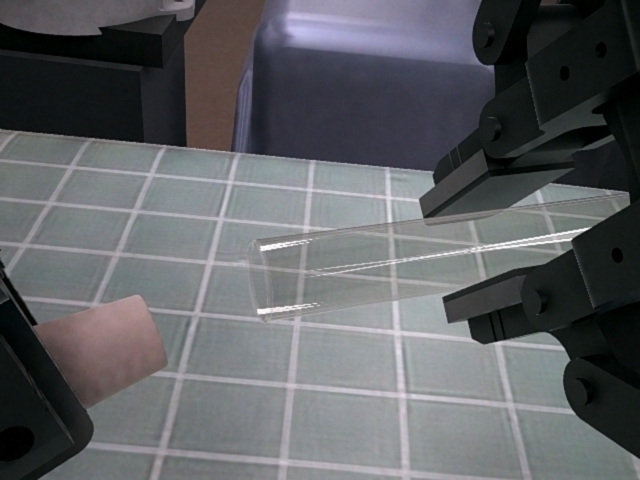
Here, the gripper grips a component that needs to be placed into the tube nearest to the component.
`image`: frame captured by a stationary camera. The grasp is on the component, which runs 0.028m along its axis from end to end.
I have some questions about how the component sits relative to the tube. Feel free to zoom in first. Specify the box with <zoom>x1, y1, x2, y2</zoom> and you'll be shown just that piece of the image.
<zoom>10, 120, 370, 480</zoom>
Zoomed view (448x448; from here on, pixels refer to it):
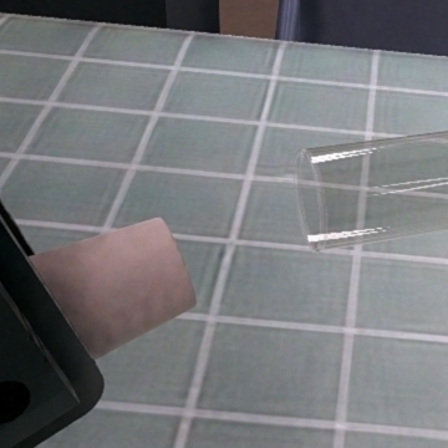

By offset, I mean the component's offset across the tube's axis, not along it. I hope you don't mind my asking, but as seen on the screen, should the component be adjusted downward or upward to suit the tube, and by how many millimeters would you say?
Upward, 6.8 mm

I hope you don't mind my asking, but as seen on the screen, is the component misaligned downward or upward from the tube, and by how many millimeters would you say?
Downward, 6.8 mm

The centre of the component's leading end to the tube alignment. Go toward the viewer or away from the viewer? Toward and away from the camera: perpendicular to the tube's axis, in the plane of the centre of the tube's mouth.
Away

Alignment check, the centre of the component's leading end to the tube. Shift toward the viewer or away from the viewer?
Away

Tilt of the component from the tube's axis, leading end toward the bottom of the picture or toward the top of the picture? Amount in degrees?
14° up

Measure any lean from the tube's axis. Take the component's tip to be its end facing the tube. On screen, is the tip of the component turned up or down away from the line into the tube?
up

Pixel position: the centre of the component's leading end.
(178, 261)

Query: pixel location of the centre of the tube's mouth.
(306, 201)

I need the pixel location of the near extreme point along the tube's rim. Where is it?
(317, 198)

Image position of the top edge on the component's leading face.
(160, 215)

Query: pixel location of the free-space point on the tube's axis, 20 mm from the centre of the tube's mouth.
(196, 217)

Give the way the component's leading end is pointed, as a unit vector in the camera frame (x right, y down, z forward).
[0.87, -0.35, 0.35]

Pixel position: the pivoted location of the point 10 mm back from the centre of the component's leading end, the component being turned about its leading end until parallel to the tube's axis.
(113, 271)

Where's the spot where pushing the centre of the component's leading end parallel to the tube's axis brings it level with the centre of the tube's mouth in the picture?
(330, 236)
